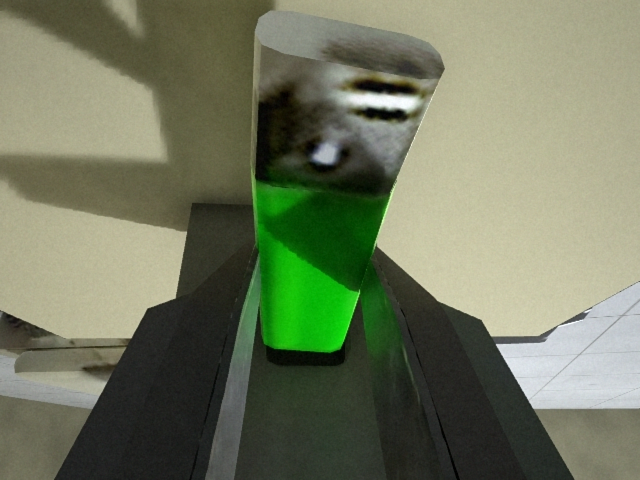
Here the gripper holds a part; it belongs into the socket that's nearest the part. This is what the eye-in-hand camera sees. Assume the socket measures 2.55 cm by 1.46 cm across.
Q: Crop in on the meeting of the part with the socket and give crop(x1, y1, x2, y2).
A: crop(140, 90, 500, 450)
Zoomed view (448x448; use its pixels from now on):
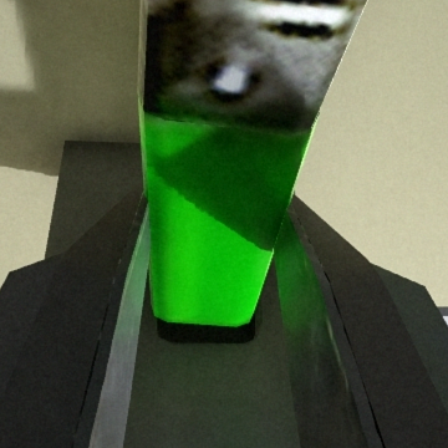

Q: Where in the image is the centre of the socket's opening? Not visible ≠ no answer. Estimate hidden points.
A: (208, 311)

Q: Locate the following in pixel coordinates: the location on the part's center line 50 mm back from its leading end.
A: (226, 146)

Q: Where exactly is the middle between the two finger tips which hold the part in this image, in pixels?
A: (213, 199)

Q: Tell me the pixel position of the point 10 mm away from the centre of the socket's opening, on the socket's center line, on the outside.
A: (210, 300)

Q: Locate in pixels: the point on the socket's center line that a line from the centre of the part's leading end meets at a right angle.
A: (210, 303)

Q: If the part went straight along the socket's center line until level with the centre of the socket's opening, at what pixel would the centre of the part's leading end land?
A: (202, 307)

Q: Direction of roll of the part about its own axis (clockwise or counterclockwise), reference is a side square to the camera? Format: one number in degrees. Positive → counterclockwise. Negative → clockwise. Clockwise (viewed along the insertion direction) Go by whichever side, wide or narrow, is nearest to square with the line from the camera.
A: 5

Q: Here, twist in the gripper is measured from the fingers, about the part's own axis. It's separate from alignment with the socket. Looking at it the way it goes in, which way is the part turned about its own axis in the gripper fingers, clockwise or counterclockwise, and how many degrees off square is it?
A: 2° clockwise

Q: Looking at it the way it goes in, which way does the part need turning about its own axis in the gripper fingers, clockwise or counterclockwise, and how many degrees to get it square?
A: 2° counterclockwise

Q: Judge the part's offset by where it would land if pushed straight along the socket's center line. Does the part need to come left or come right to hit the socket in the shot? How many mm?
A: Right, 2 mm

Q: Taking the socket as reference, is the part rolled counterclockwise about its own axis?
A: no

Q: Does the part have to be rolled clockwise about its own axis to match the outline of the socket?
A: no

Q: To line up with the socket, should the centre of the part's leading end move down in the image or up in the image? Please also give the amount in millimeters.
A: down, 1 mm

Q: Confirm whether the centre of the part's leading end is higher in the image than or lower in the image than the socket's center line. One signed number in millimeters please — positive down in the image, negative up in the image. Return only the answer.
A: -1

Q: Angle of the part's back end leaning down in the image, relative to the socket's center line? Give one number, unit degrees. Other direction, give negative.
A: -11

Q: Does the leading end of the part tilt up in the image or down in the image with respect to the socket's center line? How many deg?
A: down, 11°

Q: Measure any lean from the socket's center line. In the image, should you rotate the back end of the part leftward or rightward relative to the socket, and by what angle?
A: Leftward, 2°
